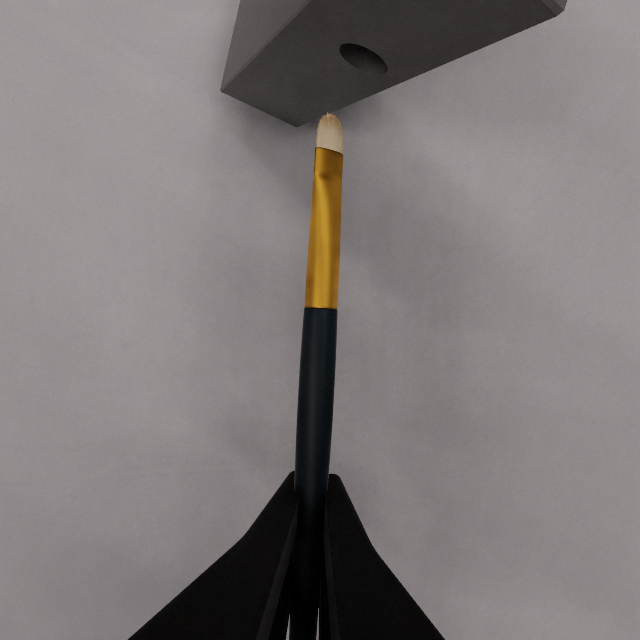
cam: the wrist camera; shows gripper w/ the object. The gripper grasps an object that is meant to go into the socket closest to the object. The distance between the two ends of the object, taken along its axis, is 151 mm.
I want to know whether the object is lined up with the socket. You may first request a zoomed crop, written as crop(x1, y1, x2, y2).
crop(260, 0, 500, 240)
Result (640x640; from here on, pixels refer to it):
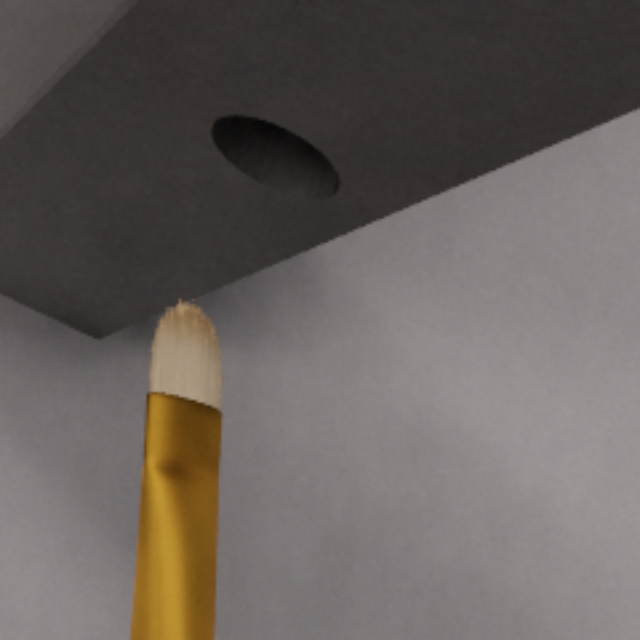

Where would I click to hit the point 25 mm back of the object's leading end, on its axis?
(174, 610)

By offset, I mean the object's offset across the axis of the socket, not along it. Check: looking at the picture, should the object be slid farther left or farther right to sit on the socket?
Farther right

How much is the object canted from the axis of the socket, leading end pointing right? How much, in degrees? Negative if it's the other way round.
-11.8

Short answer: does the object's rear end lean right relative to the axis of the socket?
Yes

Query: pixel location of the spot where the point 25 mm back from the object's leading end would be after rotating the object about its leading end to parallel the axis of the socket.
(113, 603)

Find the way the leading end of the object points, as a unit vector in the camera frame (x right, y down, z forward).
[0.05, -1.00, -0.05]

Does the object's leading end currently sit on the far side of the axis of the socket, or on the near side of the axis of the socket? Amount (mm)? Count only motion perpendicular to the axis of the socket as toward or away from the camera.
Far side, 2.2 mm

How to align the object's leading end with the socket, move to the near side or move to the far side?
Near side

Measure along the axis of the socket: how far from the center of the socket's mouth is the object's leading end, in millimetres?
11.2 mm

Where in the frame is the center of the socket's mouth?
(276, 159)

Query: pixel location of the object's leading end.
(191, 301)

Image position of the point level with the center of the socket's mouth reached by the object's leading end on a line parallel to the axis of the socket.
(228, 159)

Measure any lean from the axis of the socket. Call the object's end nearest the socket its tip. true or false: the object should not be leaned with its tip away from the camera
true
